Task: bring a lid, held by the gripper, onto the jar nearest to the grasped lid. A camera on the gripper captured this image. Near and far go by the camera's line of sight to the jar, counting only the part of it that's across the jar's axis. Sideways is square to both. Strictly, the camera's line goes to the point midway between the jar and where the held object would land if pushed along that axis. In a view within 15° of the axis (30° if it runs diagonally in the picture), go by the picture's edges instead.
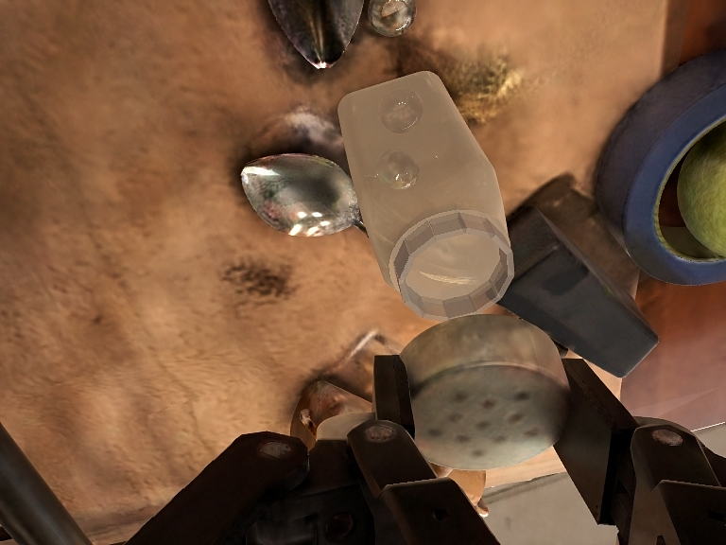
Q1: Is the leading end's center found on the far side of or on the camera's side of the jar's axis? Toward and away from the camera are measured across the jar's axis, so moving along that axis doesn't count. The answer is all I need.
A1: camera's side
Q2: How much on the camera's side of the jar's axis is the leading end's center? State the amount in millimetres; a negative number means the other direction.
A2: 4.8
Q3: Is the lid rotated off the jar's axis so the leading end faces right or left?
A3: right
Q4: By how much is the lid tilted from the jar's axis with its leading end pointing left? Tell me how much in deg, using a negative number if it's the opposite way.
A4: -7
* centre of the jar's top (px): [457, 277]
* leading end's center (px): [475, 371]
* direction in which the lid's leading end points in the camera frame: [-0.01, -0.63, 0.78]
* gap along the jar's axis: 40.4 mm
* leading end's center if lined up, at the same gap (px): [497, 376]
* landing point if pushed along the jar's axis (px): [437, 272]
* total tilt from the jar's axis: 8°
